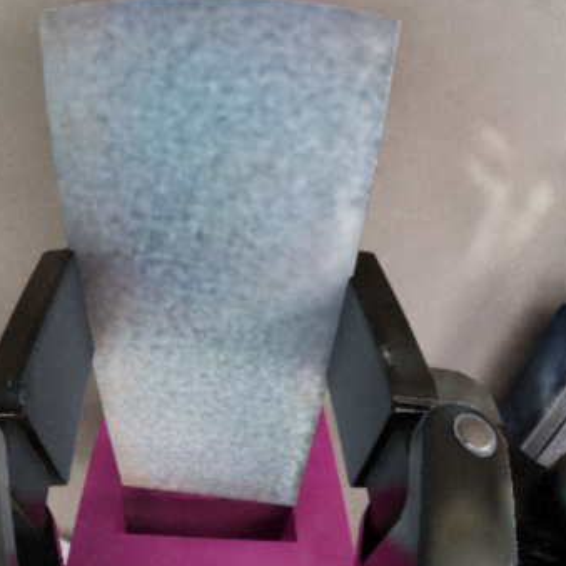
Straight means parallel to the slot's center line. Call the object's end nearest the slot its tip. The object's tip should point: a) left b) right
a
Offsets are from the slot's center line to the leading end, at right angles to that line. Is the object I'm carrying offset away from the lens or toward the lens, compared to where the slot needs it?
It's offset away from the lens.
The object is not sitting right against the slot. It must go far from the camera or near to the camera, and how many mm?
Near to the camera, by 2 mm.
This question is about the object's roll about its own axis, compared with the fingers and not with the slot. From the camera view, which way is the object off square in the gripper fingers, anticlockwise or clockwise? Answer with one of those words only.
clockwise
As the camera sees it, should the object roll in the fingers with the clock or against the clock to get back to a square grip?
against the clock
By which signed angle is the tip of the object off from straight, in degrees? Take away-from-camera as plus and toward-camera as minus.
+3.7°
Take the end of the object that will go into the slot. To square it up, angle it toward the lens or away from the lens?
Toward the lens
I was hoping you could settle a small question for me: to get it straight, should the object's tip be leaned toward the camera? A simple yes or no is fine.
Yes
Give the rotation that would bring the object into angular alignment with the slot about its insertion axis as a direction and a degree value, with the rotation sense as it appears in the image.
anticlockwise 6.7 deg
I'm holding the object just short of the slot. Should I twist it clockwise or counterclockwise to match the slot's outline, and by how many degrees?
Counterclockwise, 6.7 degrees.
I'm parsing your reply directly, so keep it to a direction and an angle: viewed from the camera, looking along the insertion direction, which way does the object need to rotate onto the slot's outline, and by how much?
counterclockwise 6.7°
